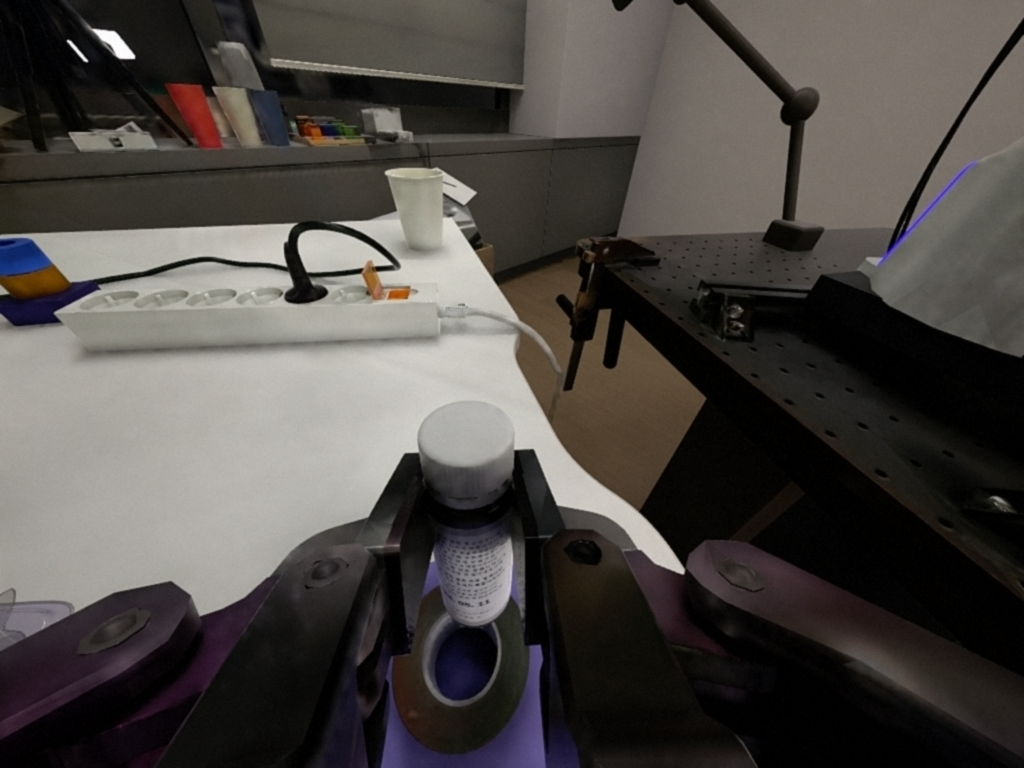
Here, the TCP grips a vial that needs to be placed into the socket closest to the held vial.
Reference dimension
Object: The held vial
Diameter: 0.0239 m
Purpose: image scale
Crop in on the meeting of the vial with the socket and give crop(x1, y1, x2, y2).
crop(270, 338, 700, 768)
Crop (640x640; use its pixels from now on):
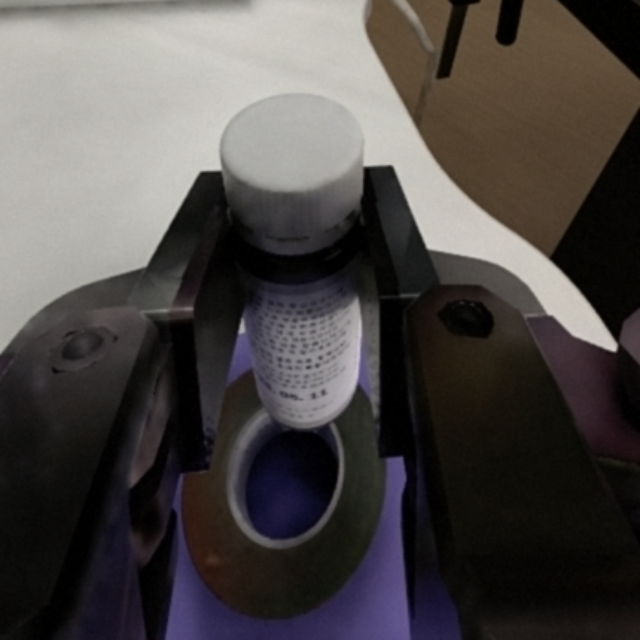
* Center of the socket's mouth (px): [286, 466]
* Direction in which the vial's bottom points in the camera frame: [-0.03, 0.82, 0.57]
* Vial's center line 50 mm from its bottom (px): [300, 250]
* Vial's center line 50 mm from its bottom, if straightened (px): [298, 275]
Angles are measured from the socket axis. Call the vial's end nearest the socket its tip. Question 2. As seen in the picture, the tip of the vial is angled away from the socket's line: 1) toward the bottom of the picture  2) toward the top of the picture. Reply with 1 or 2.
1
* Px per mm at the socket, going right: 3.9
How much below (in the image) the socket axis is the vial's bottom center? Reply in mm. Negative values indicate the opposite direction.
-12.5
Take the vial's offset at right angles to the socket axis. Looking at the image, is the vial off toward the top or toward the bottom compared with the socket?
It's off toward the top of the image.
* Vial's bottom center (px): [308, 375]
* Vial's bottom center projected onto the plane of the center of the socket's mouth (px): [311, 408]
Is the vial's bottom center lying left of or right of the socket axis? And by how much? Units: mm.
Right, 5.6 mm
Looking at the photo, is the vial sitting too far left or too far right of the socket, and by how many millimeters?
Too far right, 5.6 mm
